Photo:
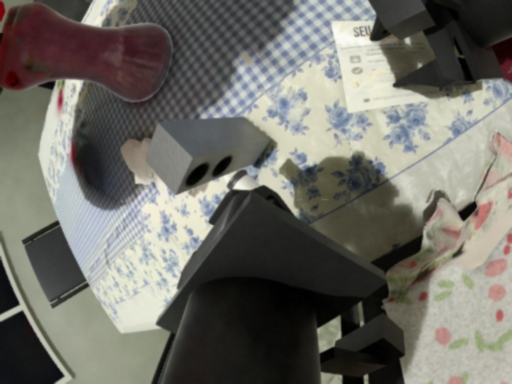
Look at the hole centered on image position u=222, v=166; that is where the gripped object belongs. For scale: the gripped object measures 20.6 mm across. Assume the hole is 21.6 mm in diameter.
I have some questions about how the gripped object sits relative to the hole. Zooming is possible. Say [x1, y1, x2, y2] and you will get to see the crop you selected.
[170, 100, 270, 200]
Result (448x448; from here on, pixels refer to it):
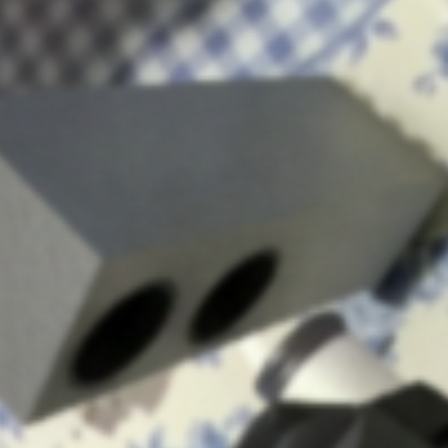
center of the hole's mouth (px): [234, 297]
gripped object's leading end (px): [294, 352]
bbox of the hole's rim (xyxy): [193, 254, 274, 338]
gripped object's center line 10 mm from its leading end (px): [333, 389]
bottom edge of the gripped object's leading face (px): [254, 394]
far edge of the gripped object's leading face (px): [306, 363]
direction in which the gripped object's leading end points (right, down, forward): [-0.72, -0.67, 0.20]
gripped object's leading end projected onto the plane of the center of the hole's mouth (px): [218, 280]
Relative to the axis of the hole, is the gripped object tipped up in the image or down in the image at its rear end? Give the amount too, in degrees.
0 deg
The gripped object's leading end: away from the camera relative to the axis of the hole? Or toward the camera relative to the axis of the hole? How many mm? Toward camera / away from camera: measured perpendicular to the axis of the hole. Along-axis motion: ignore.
Hard to tell from this view: probably between 15.0 mm toward and 4.0 mm toward. I'd look again from closer, or from another side.
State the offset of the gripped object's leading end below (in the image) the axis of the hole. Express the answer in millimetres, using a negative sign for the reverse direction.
-0.2
